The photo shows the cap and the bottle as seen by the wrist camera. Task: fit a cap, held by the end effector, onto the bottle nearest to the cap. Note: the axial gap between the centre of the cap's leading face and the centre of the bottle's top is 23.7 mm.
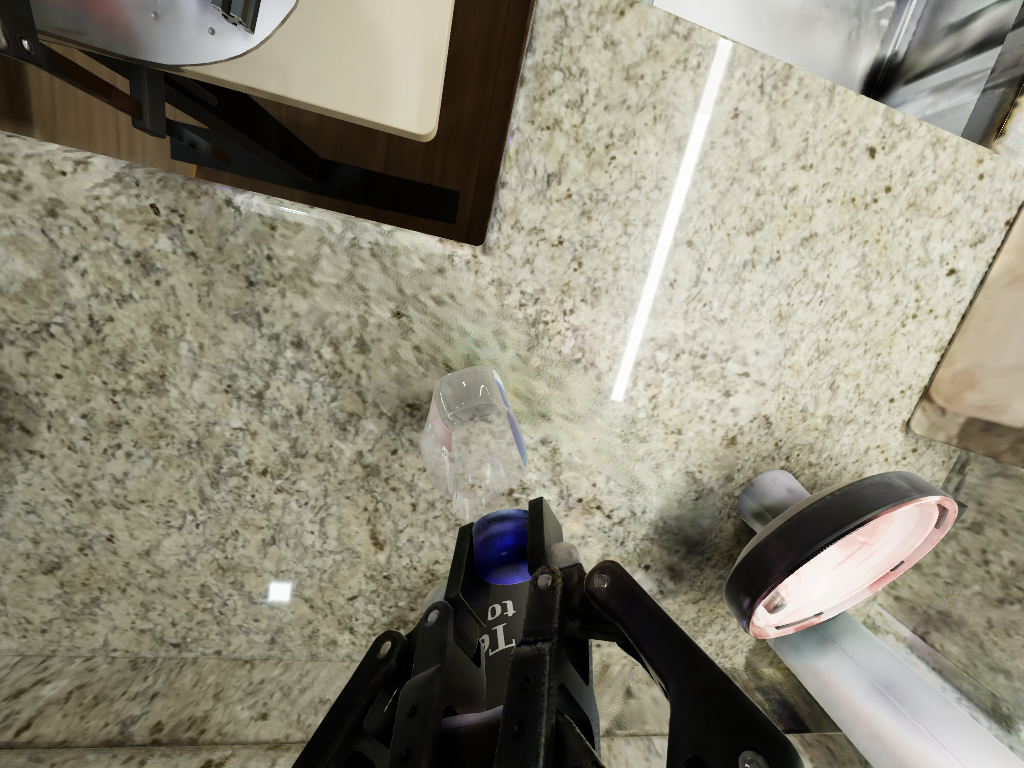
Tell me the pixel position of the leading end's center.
[506, 526]

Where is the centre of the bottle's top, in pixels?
[477, 501]

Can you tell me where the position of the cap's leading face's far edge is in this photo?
[508, 541]

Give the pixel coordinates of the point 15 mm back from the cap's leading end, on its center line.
[510, 560]

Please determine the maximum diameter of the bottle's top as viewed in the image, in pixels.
50

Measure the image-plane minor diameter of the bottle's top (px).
43

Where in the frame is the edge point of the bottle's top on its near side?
[474, 479]

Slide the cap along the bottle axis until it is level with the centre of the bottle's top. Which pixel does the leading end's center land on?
[500, 496]

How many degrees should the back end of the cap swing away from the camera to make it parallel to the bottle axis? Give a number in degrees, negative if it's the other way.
-25

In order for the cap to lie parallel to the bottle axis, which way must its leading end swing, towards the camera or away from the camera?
away

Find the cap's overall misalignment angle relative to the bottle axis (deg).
26
